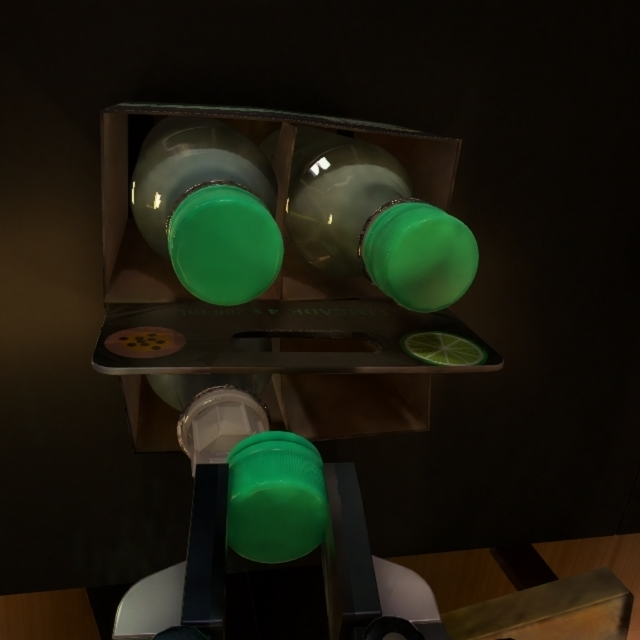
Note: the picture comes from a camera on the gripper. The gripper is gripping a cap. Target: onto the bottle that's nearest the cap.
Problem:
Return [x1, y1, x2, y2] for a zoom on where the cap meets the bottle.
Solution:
[180, 230, 450, 500]
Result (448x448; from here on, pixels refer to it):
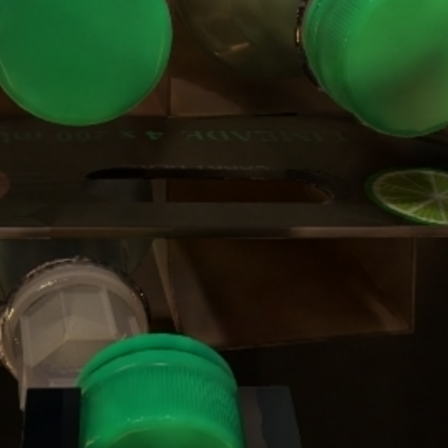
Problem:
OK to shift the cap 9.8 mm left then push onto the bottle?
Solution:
Not yet. Tilt the cap's rear end 8 degrees right and 4 degrees closer to the camera, pivoting on its leading end. Then make that move, and guide it straight on.
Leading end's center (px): (154, 399)
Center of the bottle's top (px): (85, 385)
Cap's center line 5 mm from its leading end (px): (156, 422)
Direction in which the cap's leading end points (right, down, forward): [-0.12, -0.45, 0.88]
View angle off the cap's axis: 42 degrees
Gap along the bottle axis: 9.1 mm
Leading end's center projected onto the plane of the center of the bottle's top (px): (144, 365)
